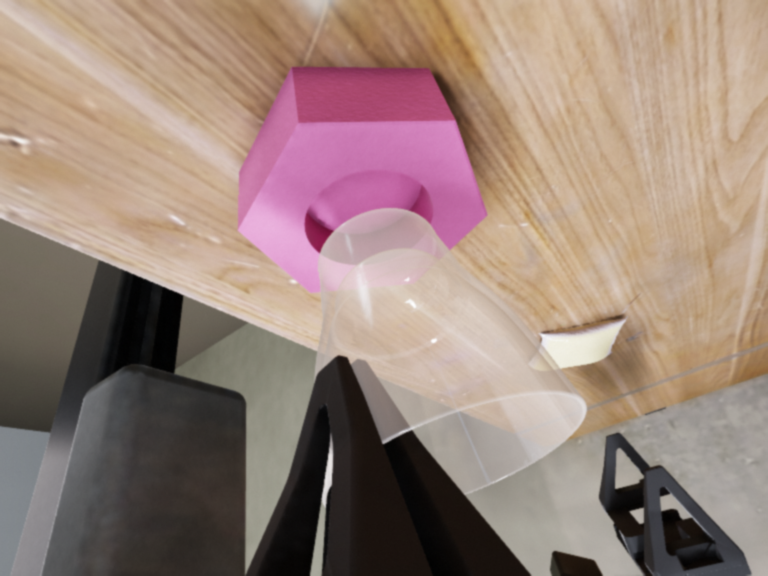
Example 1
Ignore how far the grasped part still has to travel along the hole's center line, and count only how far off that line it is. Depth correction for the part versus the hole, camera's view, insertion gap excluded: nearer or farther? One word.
nearer
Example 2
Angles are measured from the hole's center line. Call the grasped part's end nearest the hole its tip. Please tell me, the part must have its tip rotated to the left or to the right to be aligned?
To the right.
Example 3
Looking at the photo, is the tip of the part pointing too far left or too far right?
It's pointing too far left.
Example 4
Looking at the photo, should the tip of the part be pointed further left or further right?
It should be pointed further right.
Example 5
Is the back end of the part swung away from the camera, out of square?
No
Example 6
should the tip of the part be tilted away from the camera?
no
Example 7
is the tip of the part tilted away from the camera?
yes
